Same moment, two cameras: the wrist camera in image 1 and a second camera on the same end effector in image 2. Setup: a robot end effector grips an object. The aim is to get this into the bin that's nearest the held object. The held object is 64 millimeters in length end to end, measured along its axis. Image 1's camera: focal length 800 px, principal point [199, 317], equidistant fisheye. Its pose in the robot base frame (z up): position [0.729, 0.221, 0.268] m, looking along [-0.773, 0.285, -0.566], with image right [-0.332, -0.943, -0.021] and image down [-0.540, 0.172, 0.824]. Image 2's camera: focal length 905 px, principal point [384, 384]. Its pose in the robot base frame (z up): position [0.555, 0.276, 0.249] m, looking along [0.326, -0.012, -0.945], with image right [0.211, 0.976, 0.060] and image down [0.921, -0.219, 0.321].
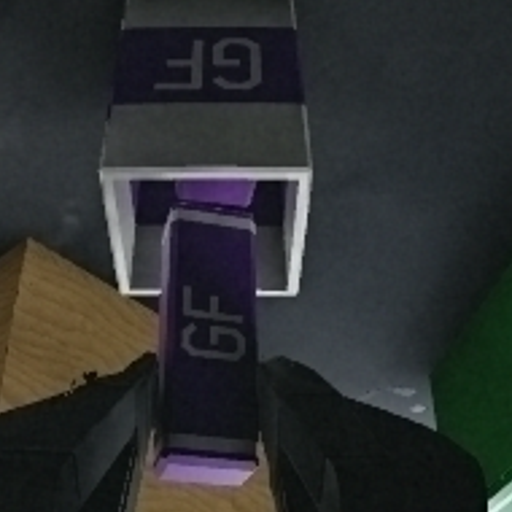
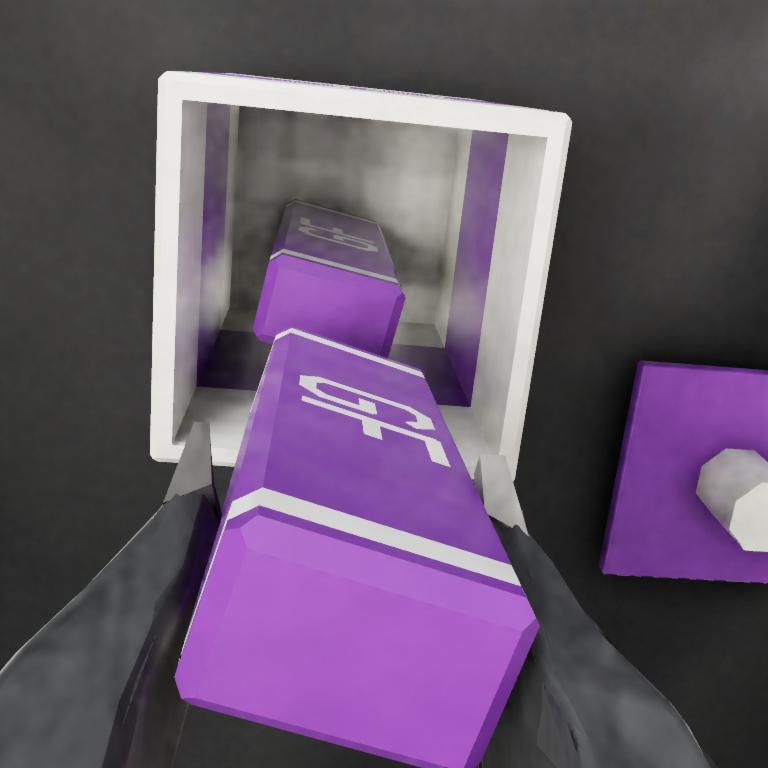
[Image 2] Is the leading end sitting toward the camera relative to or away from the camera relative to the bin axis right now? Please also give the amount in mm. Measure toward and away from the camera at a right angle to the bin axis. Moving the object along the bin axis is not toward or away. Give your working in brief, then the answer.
Image 2: leading end at [339, 392], bin at [351, 297]
Image 1: leading end at [208, 219], bin at [206, 239]
Let g be the gap along the axis, d the offset away from image 2's camera, and s the offset to the right in image 2
s ≈ -2.4 mm
In image 2 it looks 11.8 mm out along the axis: 0.23 g + 0.97 d + 0.04 s = 11.8
In image 1 it looks -4.7 mm out along the axis: 0.76 g - 0.63 d + 0.12 s = -4.7
Solving: g = 3.6 mm, d = 11.4 mm
So: Away, 11.4 mm

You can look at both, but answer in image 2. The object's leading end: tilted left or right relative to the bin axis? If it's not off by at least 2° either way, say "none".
none

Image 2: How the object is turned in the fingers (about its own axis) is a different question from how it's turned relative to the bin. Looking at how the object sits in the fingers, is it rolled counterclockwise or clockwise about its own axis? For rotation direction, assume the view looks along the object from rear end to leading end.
Clockwise

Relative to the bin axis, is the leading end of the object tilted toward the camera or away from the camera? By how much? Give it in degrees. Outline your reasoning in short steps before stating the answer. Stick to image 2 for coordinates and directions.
If it were straight, the object would be seen about 19° from end-on
It's seen about 15° from end-on
Its rear end leans 19 - 15 = 4° toward the camera, so its leading end points away from the camera
So: Away, 4°
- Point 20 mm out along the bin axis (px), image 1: [205, 302]
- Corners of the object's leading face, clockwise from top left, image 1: [173, 197], [255, 210], [241, 240], [162, 229]
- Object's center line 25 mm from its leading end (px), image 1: [207, 309]
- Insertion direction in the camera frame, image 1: [0.02, -0.82, 0.57]
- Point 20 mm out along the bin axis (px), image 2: [356, 340]
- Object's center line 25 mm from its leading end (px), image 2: [344, 454]
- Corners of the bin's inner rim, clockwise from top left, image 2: [181, 98], [548, 136], [497, 468], [171, 445]
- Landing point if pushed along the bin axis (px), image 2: [339, 383]
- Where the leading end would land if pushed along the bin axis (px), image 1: [208, 208]

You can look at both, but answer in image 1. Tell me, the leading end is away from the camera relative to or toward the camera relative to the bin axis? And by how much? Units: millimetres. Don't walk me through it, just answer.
Toward, 11.6 mm

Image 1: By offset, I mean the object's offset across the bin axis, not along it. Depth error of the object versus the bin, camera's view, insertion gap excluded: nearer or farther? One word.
nearer
